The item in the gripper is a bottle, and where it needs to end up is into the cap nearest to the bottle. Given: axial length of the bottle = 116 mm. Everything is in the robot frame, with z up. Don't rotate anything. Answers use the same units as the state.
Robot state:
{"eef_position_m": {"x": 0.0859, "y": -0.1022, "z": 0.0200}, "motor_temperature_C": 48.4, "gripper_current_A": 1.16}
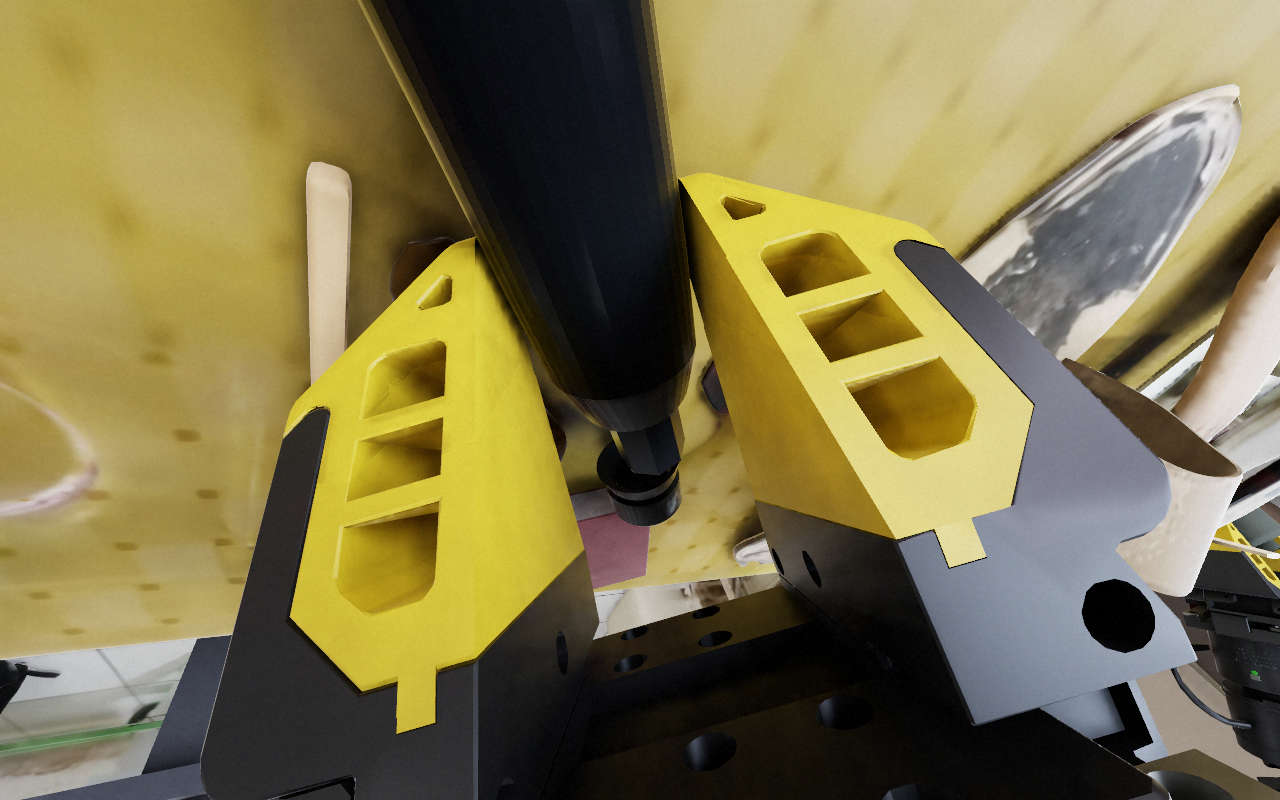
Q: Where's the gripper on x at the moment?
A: 0.0859
